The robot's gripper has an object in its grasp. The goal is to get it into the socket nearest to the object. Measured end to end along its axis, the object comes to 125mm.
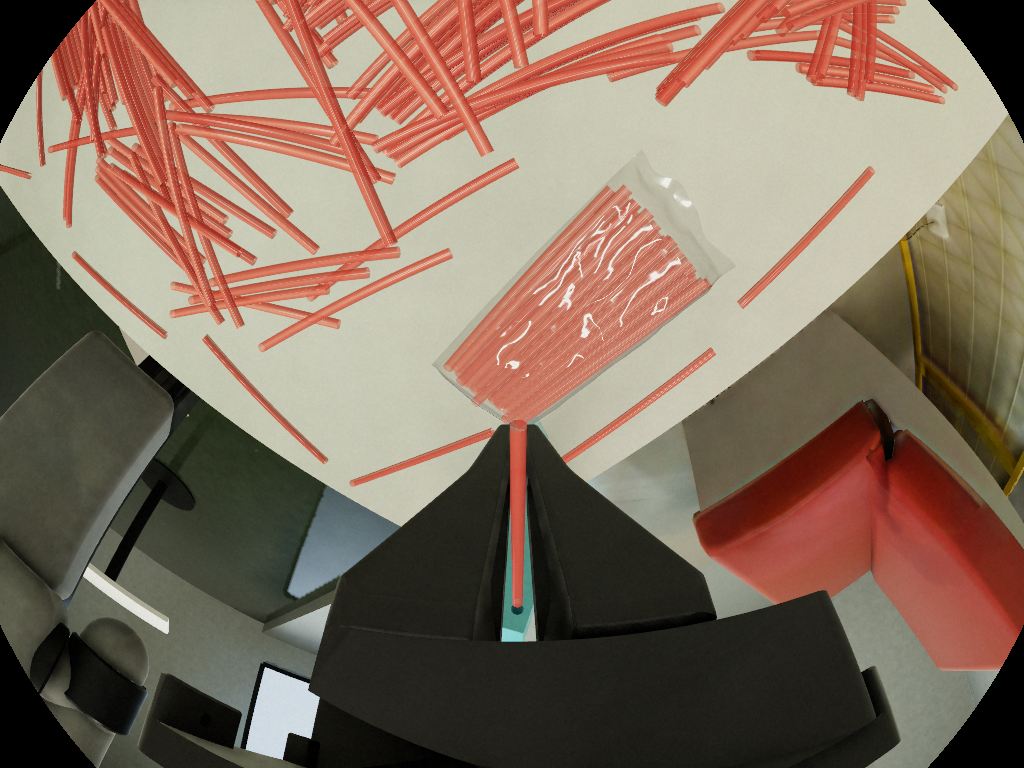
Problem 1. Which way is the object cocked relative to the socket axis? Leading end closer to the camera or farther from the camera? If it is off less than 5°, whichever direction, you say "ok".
ok
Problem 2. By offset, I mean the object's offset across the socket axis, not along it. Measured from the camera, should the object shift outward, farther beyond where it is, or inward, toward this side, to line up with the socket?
Inward
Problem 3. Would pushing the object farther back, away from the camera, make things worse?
Yes
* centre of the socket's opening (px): (517, 609)
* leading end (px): (517, 602)
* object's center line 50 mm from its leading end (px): (517, 557)
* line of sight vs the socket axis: 21.0°
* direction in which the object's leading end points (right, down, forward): [0.01, 0.82, 0.57]
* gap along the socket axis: 3.3 mm
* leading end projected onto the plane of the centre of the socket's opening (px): (517, 605)
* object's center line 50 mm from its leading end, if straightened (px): (519, 560)
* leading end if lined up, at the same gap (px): (517, 606)
